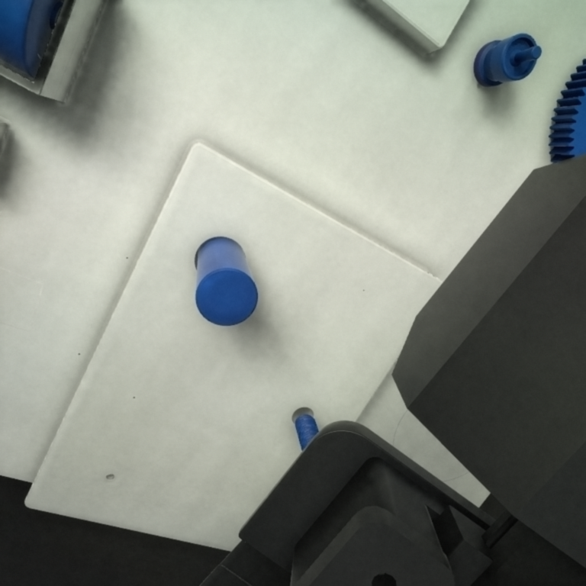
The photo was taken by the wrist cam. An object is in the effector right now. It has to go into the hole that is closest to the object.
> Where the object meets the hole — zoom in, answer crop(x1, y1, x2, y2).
crop(260, 380, 360, 480)
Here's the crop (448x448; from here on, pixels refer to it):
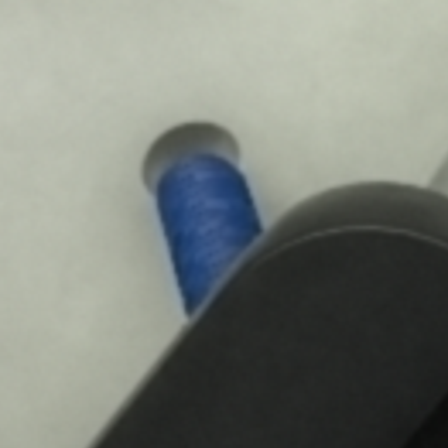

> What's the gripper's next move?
It's lined up and straight, so push it straight in.

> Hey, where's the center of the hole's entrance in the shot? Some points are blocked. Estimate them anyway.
[192, 166]

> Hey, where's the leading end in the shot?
[200, 191]

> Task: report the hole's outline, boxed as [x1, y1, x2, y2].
[143, 123, 239, 207]

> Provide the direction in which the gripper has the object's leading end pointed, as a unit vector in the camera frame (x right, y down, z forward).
[-0.18, -0.32, 0.93]

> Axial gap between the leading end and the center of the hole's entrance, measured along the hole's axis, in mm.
3.0 mm

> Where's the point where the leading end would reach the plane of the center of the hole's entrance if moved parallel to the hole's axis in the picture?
[193, 170]
